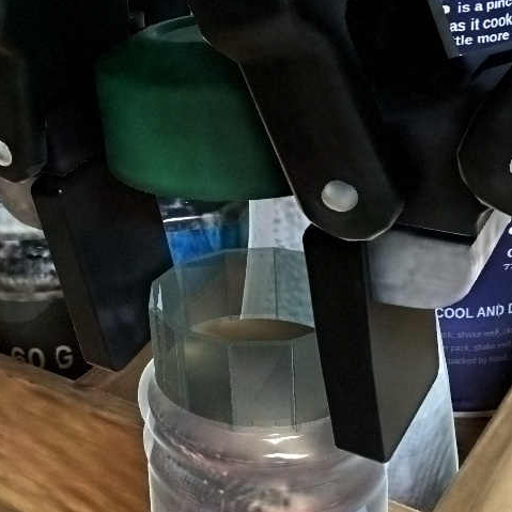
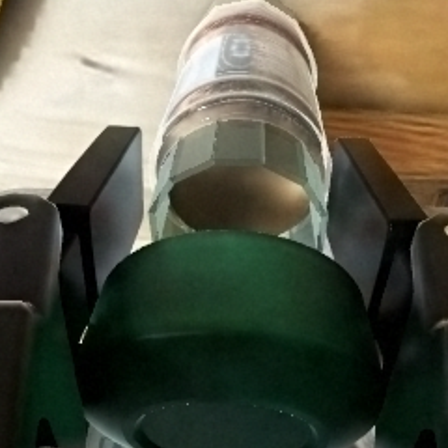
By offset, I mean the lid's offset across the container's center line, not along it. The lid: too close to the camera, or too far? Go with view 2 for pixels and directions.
Too close
